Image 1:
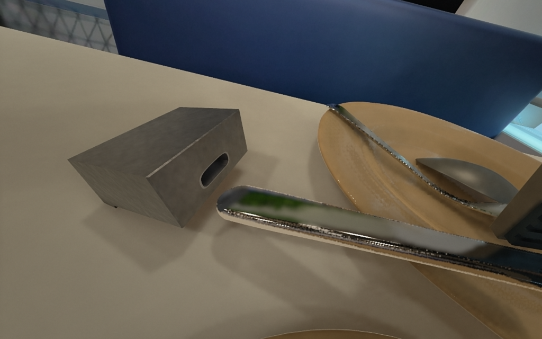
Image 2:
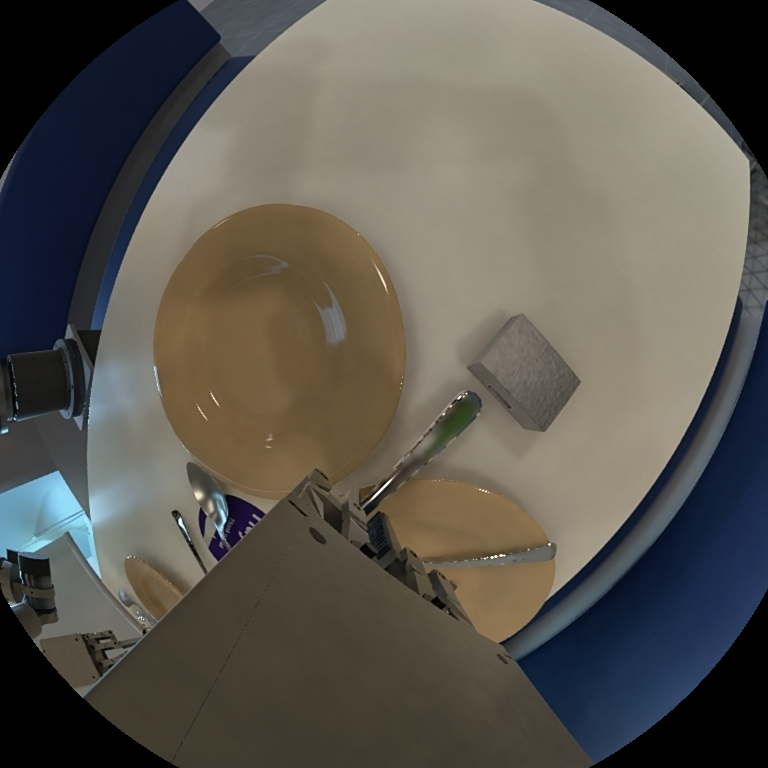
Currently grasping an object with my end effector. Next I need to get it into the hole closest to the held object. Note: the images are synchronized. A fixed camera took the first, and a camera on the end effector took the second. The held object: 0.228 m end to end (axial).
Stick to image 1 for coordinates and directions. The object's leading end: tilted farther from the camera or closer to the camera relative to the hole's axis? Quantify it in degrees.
1 degree farther

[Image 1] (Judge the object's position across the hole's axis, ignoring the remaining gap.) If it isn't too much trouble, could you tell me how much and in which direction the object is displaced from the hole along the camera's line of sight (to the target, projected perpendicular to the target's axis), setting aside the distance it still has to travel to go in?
1.7 mm toward the camera

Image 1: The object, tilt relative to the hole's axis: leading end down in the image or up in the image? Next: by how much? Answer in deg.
0 degrees

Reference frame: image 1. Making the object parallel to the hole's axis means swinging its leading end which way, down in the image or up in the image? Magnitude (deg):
0 degrees

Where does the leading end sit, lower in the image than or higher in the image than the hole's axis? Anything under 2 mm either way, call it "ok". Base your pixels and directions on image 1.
Lower

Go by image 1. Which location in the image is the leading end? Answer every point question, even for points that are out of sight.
[222, 196]

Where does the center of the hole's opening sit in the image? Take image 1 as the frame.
[215, 168]

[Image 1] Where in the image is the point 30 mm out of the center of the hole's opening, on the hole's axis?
[277, 178]

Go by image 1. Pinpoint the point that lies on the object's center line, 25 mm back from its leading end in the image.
[277, 210]

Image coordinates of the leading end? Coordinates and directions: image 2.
[477, 395]

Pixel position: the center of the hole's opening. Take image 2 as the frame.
[499, 397]

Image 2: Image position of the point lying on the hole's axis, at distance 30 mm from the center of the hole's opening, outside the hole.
[467, 433]

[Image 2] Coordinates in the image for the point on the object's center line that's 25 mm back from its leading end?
[449, 424]

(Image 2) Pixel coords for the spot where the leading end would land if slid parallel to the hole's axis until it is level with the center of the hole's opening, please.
[485, 386]

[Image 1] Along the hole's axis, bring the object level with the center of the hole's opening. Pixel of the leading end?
[207, 193]
